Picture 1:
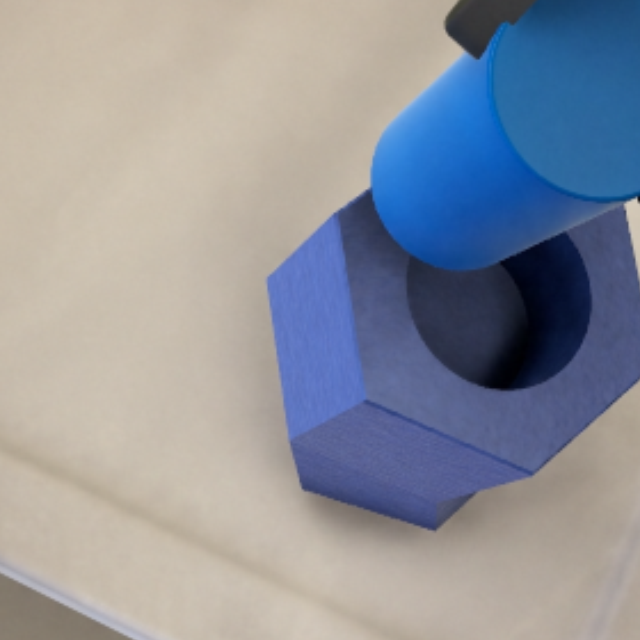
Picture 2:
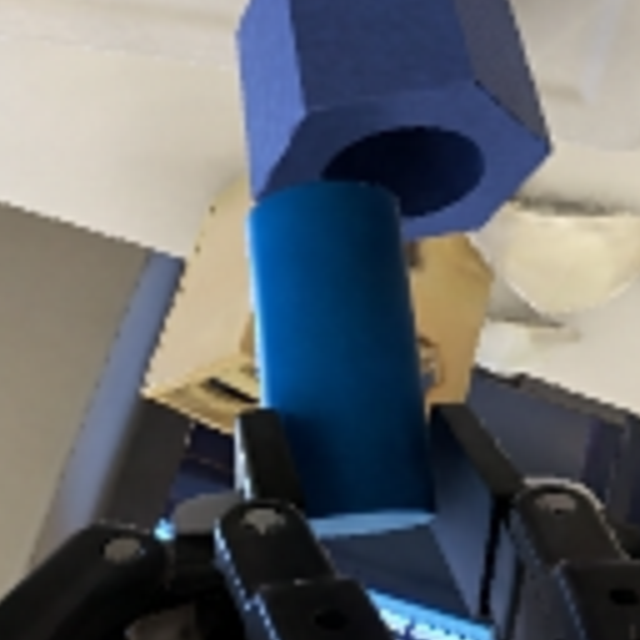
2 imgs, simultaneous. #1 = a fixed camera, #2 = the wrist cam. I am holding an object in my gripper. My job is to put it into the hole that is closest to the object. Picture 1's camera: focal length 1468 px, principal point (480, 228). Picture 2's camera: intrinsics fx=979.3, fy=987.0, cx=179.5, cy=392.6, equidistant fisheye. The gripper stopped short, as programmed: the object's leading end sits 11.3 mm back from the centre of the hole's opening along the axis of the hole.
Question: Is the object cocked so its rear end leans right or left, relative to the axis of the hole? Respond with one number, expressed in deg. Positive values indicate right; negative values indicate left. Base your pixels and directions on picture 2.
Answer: -1

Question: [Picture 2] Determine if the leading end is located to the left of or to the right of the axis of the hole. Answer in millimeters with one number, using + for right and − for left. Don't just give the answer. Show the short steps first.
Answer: Leading end at (322, 214), hole at (403, 176)
Gap along the axis ≈ 11.3 mm
Pushed straight in, it lands at (316, 165)
Its miss has a component of 84.3 px left
Scale that way ≈ 4.97 px/mm
Offset = 84.3 / 4.97 = 17.0 mm
Final answer: -17.0

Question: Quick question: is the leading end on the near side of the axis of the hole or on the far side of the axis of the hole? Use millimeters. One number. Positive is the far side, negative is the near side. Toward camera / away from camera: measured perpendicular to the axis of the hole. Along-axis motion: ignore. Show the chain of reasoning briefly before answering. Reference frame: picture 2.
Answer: Picture 2: leading end at (322, 214), hole at (403, 176)
Picture 1: leading end at (456, 182), hole at (501, 290)
Let g be the gap along the axis, d the offset away from picture 2's camera, and s the offset to the right in picture 2
s ≈ -17.0 mm
In picture 2 it looks 4.3 mm out along the axis: 0.84 g + 0.54 d + 0.03 s = 4.3
In picture 1 it looks 2.7 mm out along the axis: 0.44 g - 0.73 d + 0.52 s = 2.7
Solving: g = 11.5 mm, d = -8.9 mm
Final answer: -8.9

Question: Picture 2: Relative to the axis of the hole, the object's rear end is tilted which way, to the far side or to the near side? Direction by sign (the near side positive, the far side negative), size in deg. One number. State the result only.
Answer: -6
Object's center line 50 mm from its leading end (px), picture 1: (570, 105)
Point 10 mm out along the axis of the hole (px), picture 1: (524, 277)
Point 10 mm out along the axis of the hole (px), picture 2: (411, 218)
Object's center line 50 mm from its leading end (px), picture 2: (349, 474)
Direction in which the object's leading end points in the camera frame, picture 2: [-0.05, -0.96, 0.26]
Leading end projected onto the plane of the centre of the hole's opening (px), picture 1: (433, 201)
